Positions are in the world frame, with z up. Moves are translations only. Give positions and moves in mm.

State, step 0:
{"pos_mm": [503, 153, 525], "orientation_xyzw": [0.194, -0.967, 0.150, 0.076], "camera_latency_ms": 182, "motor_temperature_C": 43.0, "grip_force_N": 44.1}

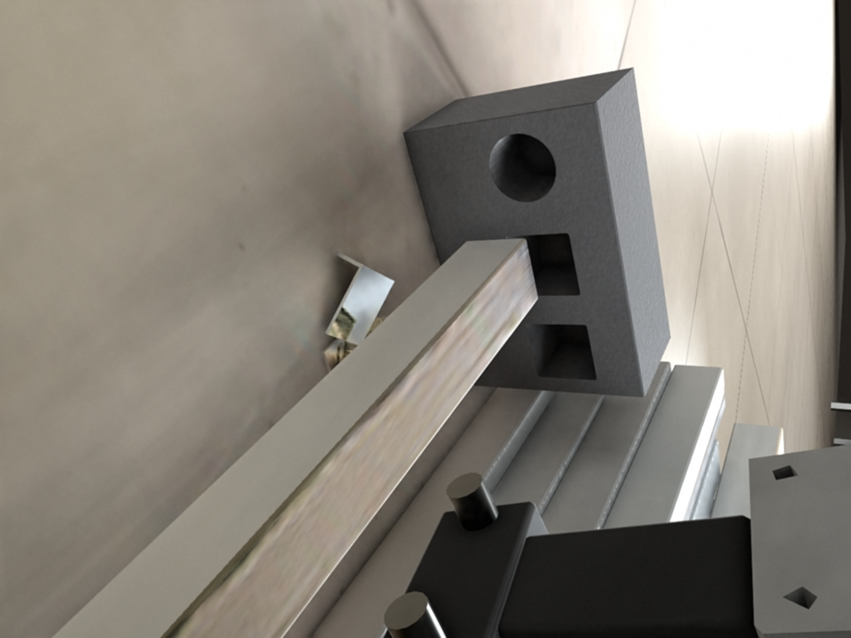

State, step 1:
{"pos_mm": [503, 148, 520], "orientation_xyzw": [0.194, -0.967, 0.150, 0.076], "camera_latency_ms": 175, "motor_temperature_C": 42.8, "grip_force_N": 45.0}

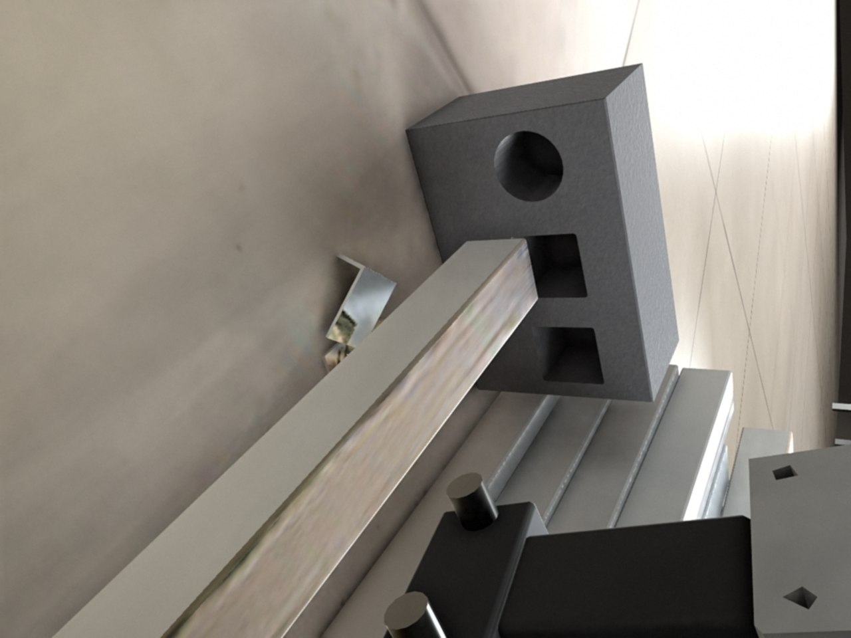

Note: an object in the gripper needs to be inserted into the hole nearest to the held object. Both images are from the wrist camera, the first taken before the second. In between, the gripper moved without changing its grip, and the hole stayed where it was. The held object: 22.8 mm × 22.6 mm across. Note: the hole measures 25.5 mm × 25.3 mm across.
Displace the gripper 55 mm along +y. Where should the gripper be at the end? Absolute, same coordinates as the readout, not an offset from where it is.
[503, 203, 520]
